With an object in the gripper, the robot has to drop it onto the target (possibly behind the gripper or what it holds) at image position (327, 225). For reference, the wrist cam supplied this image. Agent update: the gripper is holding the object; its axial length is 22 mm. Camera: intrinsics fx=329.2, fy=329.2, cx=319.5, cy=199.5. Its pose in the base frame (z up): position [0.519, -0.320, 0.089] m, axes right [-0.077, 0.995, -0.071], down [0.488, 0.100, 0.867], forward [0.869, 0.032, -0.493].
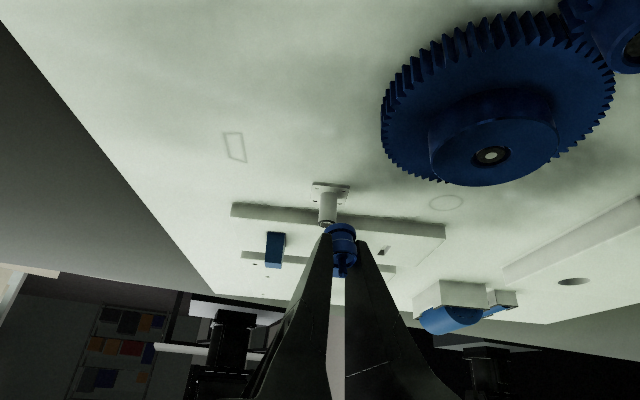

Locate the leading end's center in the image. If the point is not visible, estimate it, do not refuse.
x=339, y=232
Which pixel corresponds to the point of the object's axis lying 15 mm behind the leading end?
x=341, y=260
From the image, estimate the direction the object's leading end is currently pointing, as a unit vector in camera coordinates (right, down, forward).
[-0.02, -0.70, 0.71]
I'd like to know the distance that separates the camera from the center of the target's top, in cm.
15.2 cm
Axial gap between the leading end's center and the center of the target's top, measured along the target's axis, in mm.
4 mm
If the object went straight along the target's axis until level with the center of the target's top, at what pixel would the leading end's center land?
x=339, y=225
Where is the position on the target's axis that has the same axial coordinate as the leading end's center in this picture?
x=326, y=232
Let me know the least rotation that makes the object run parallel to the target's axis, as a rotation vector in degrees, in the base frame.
[4, 16, 0]
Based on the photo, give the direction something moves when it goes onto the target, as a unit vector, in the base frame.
[0.00, 0.00, -1.00]
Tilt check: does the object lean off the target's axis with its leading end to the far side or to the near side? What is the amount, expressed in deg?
16° to the far side
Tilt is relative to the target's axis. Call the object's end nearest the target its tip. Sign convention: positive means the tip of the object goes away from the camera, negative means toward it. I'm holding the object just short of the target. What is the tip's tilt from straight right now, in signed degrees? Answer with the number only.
16
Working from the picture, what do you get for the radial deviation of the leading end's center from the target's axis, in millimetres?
6
